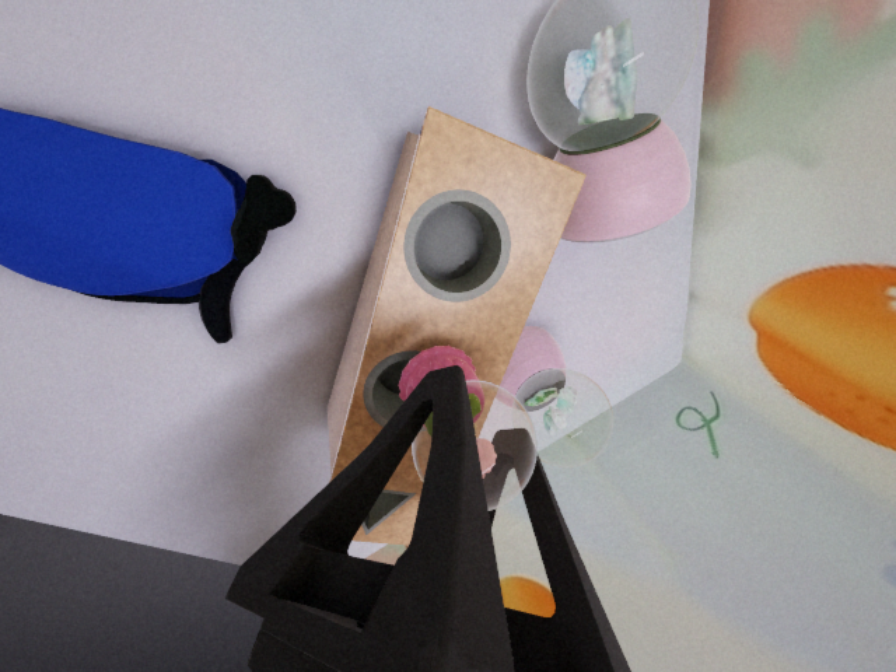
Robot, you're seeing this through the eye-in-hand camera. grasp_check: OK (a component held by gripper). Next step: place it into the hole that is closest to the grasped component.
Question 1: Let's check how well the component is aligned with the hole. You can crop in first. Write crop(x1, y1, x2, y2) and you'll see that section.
crop(270, 270, 570, 570)
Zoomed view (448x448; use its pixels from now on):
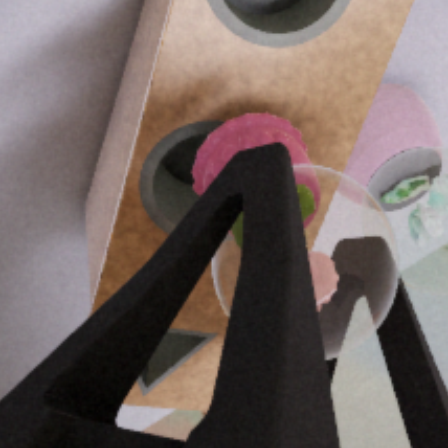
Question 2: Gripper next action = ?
Tilt the component's tail end 10° left and 7° to the near side, pivoting on its leading end. Move the component 13 mm left and 10 mm to the far side. Then push it straight in.
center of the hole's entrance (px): (211, 185)
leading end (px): (248, 162)
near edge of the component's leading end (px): (242, 111)
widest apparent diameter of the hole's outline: 116 px
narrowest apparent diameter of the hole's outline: 100 px
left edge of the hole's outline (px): (154, 196)
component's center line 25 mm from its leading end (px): (277, 211)
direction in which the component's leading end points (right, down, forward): [-0.34, -0.43, 0.84]
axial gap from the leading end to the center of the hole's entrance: 7 mm
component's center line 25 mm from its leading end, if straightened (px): (260, 206)
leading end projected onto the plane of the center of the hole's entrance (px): (246, 152)
